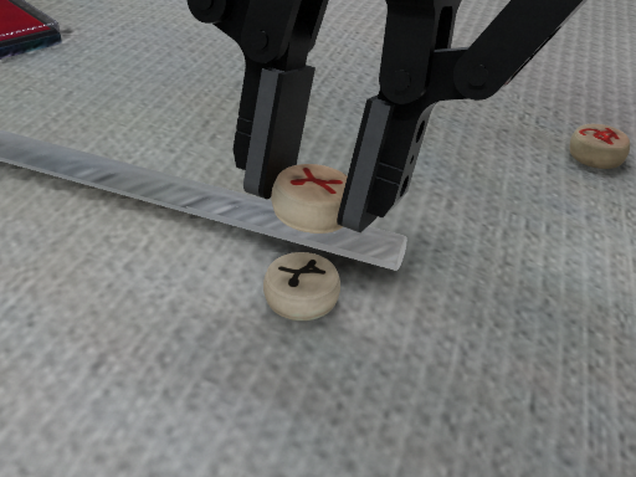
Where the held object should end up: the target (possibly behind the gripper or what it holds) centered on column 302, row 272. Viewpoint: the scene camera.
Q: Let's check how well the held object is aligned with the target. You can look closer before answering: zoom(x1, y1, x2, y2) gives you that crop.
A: zoom(200, 140, 400, 340)
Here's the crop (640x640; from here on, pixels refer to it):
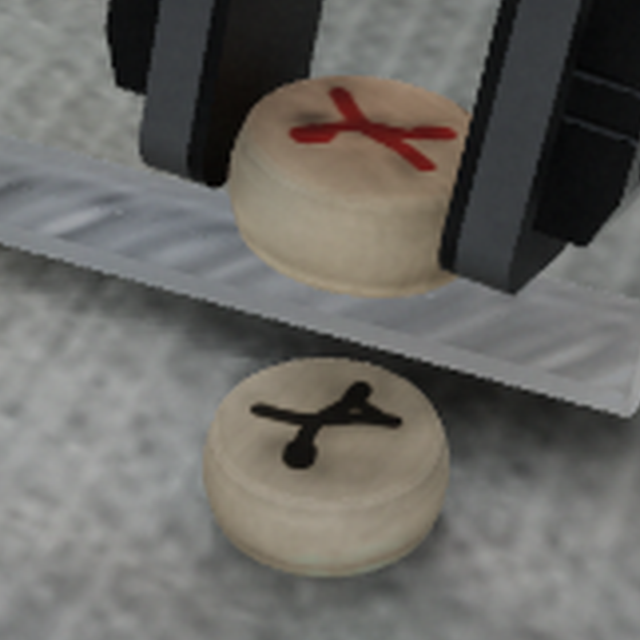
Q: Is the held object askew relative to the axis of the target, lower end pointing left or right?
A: left
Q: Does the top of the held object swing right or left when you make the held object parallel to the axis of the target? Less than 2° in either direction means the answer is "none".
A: left
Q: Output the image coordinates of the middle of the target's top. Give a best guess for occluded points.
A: [327, 422]
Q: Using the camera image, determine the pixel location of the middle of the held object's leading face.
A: [358, 234]
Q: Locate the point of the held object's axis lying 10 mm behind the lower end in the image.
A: [371, 142]
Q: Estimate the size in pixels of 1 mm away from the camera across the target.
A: 6.3
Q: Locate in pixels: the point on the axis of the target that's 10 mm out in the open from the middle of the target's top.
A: [329, 345]
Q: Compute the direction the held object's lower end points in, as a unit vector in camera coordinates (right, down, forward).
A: [-0.13, 0.82, 0.56]
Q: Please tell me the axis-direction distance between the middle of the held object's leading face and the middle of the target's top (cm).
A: 2.43 cm
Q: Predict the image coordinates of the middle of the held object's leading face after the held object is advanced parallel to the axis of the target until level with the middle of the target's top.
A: [351, 432]
